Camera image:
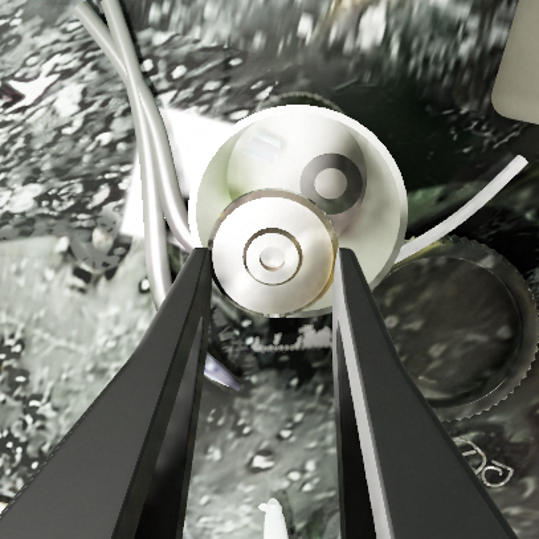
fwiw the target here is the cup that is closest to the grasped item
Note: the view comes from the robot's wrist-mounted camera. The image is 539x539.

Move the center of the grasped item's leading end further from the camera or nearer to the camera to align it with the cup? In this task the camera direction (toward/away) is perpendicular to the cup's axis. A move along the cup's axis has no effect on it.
Nearer
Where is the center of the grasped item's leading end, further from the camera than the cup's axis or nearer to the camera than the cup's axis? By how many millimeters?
Further, 4.1 mm
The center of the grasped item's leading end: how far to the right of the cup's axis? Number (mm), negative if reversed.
-5.4
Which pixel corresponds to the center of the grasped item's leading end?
[273, 250]
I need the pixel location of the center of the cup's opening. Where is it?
[296, 215]
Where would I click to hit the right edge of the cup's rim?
[400, 222]
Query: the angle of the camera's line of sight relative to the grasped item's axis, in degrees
16°
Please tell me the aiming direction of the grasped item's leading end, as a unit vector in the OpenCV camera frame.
[0.05, -0.16, 0.99]
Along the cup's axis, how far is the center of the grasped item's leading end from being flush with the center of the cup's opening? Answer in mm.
Hard to tell from nearly end-on: probably 7 to 23 mm. A side view would settle it.
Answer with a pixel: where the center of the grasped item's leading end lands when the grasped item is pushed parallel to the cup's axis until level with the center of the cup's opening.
[276, 228]
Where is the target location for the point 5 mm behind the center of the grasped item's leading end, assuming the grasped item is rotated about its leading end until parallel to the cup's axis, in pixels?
[272, 256]
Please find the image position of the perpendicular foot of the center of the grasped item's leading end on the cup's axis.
[296, 235]
